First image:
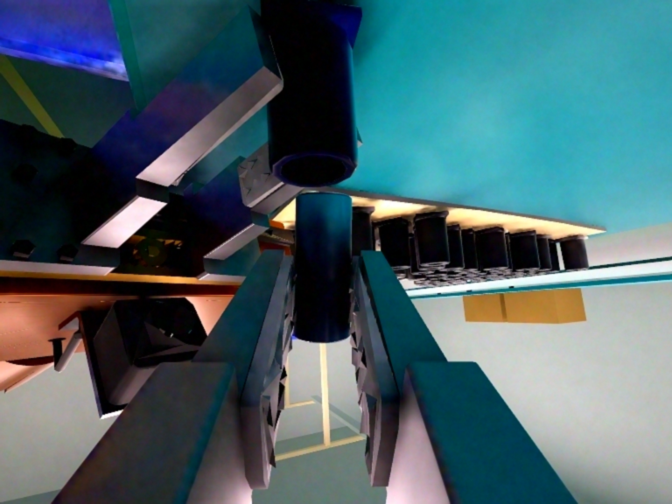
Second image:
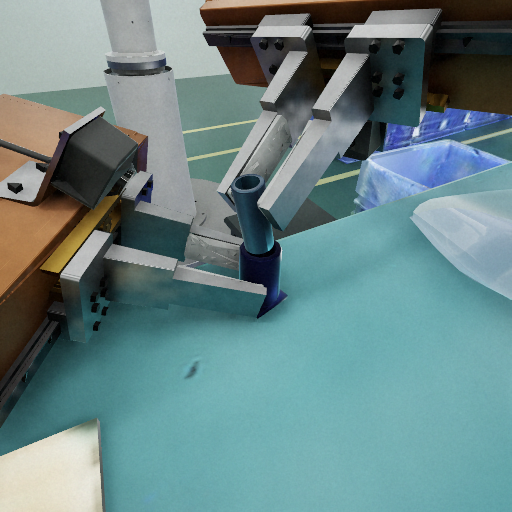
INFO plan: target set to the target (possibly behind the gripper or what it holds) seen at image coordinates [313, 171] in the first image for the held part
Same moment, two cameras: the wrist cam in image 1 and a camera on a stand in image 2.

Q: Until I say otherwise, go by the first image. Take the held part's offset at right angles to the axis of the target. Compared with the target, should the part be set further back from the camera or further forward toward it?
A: Further forward
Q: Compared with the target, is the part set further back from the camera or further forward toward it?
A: Further back
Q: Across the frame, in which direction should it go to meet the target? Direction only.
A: left
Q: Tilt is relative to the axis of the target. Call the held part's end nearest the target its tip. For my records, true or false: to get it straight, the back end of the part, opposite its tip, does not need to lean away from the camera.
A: True
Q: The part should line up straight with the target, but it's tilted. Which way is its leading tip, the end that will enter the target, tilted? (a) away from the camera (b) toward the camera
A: b
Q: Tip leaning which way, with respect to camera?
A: Toward the camera.
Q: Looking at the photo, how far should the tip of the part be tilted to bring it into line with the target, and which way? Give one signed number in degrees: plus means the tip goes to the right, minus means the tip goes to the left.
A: -3.4°
